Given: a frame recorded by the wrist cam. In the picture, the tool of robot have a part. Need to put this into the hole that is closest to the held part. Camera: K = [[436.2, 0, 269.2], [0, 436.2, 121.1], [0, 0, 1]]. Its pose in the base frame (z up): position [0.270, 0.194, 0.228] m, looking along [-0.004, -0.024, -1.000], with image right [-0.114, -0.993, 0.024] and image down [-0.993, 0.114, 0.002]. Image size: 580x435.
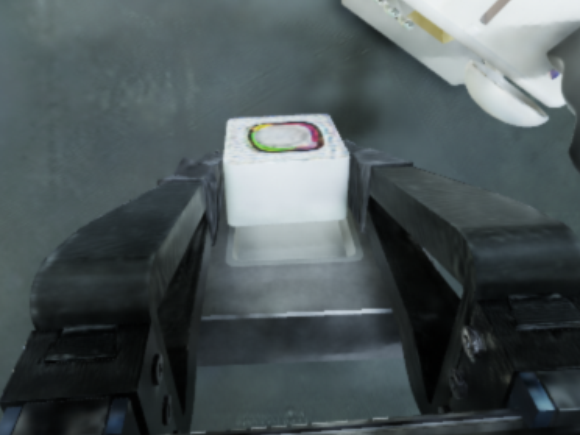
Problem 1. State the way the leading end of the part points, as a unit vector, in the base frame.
[-0.92, 0.07, -0.39]
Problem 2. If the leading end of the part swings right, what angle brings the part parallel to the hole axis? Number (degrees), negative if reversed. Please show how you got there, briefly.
Leading end at [283, 192]
20 mm back along its center line: [282, 140]
If it were straight, that would be at [282, 141]
The difference has a component of 0.3 px right
At about 3.04 px/mm, that's 0.3 / 3.04 = 0.1 mm
Its tail end leans asin(0.1 / 20) = 0° that way
Final answer: 0
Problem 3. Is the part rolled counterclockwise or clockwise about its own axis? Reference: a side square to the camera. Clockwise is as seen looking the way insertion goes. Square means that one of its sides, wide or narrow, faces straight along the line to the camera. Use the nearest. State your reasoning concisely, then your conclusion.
Across its leading end, its midline runs from [228, 195] to [336, 189]
Square to the camera, that would run from [228, 192] to [337, 192]
So it's rolled about 5° counterclockwise
Final answer: Counterclockwise
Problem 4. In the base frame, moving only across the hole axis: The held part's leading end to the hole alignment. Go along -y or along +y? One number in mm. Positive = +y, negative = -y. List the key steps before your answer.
Move right ≈ 2.6 mm, along [-0.10, -0.99, 0.06]
Move farther from the camera ≈ -1.6 mm, along [0.40, -0.10, -0.91]
y: 2.6 × -0.99 + -1.6 × -0.1 = -2.4 mm
Final answer: -2.4
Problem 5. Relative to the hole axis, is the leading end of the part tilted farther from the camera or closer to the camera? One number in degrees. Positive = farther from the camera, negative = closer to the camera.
-1
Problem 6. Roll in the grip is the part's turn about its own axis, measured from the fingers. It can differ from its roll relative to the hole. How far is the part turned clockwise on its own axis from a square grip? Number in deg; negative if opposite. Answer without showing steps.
-1
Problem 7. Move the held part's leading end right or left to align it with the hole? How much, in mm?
2.6 mm right
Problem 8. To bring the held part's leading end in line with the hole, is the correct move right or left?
Right
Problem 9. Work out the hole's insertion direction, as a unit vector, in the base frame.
[-0.91, 0.07, -0.41]
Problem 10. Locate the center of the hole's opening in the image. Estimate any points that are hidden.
[291, 220]
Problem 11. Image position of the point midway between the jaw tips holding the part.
[281, 158]
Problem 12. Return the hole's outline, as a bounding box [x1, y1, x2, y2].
[232, 187, 358, 261]
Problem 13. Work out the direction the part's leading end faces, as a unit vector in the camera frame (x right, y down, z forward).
[0.02, 0.92, 0.39]
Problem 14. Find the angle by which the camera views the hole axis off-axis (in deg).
53
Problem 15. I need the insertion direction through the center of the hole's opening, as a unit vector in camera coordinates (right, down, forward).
[0.03, 0.91, 0.41]
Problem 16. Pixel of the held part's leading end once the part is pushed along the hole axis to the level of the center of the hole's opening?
[283, 217]
